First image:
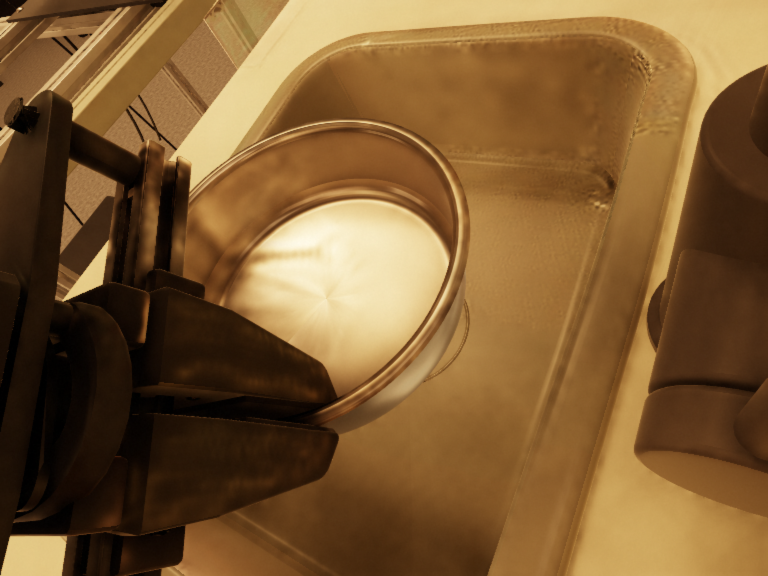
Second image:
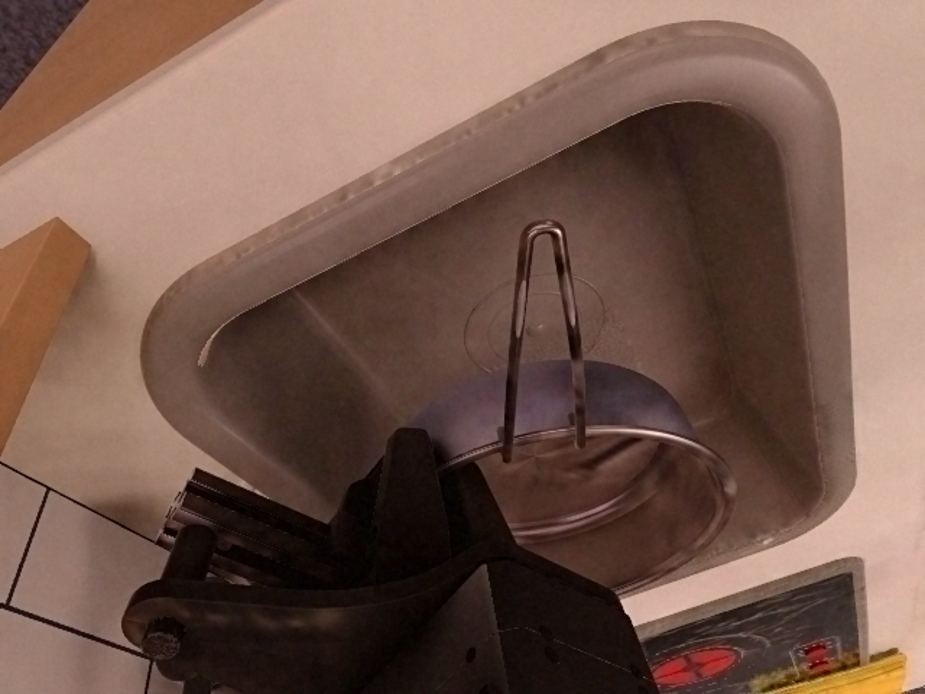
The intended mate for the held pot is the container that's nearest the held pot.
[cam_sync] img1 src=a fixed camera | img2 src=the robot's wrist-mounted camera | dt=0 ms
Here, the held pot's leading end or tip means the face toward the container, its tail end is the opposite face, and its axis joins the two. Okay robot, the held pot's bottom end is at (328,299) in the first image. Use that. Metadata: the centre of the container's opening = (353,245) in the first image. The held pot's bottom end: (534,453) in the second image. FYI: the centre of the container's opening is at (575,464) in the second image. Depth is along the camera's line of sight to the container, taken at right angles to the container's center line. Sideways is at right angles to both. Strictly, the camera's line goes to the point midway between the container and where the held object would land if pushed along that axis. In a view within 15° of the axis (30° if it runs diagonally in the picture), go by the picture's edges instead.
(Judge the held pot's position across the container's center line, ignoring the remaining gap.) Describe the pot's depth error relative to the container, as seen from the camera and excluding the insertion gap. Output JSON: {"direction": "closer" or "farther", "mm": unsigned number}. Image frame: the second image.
{"direction": "closer", "mm": 23.3}

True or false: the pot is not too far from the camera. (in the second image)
True
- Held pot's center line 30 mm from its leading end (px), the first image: (282,246)
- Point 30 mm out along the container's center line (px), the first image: (314,188)
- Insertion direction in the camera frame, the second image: [-0.15, -0.70, 0.70]
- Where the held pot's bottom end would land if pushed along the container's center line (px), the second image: (528,434)

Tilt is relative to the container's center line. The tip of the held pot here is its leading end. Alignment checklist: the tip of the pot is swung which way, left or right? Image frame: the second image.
right

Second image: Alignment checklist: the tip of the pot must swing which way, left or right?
left
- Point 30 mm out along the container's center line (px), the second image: (602,546)
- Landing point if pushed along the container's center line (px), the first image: (337,310)
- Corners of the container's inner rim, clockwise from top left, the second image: (126,368), (781,34), (833,519), (493,635)

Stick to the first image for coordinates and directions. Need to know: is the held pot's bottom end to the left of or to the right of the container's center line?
Left

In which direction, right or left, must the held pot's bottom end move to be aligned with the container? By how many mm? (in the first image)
Right, 17.7 mm
